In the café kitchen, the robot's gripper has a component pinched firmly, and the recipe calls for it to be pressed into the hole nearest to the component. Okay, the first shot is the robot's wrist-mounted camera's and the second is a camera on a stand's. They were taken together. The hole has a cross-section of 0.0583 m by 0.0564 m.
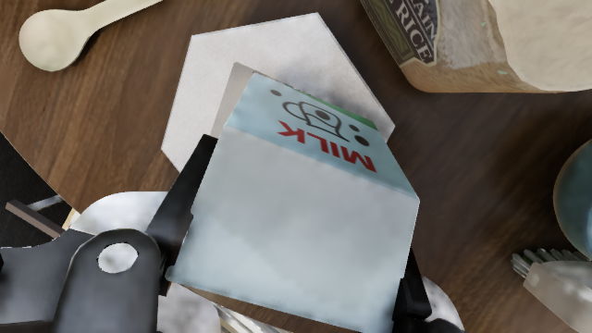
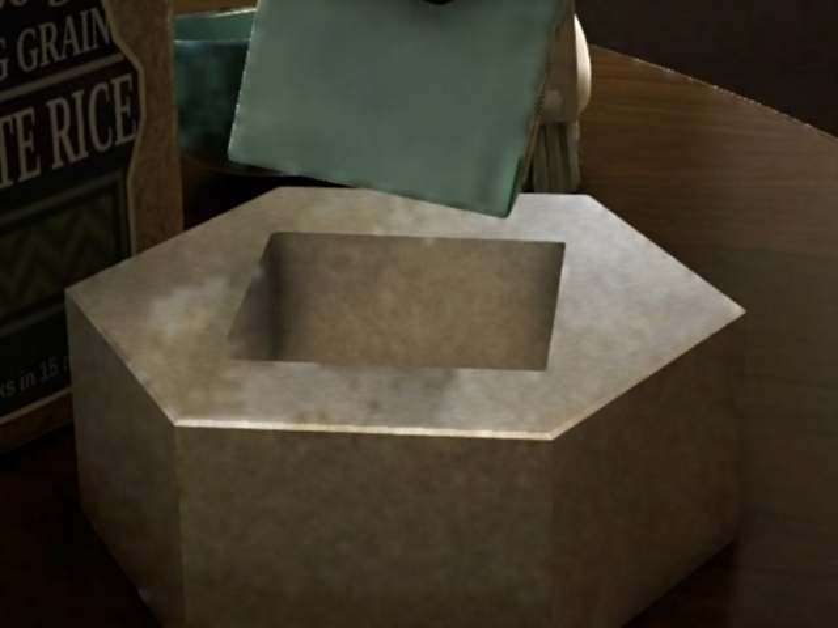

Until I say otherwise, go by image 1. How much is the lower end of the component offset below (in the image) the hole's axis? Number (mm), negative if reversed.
1.6

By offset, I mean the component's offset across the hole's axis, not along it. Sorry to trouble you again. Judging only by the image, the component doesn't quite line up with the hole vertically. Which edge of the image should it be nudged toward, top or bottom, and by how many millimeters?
Top, 1.6 mm

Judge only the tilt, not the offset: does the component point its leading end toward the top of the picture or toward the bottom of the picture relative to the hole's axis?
up

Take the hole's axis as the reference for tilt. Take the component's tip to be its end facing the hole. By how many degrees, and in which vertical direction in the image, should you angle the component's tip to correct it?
16° down

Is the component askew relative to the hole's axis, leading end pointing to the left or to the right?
left

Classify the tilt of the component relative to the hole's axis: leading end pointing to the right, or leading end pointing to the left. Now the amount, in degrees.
9° left

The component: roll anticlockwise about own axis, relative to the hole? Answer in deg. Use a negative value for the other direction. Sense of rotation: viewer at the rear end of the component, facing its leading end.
-1

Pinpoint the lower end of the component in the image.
(292, 148)

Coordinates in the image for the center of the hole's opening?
(267, 138)

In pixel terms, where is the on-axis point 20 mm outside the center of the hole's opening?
(255, 145)

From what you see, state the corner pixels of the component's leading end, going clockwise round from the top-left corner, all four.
(253, 70), (373, 120), (321, 207), (219, 173)

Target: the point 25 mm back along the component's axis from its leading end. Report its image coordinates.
(290, 180)

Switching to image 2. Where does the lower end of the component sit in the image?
(382, 176)

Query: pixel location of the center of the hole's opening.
(400, 297)

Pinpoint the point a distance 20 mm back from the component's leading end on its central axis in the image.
(405, 69)

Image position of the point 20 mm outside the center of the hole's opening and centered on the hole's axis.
(399, 193)

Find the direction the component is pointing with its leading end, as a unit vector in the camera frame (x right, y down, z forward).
[-0.21, 0.96, 0.17]

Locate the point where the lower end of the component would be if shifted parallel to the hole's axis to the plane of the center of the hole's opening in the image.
(384, 263)

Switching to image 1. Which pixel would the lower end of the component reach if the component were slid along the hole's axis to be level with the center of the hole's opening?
(298, 142)

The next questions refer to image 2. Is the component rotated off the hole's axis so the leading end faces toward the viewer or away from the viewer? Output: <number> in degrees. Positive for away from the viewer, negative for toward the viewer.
-14

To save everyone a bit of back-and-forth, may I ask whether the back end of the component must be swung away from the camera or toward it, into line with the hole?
Toward
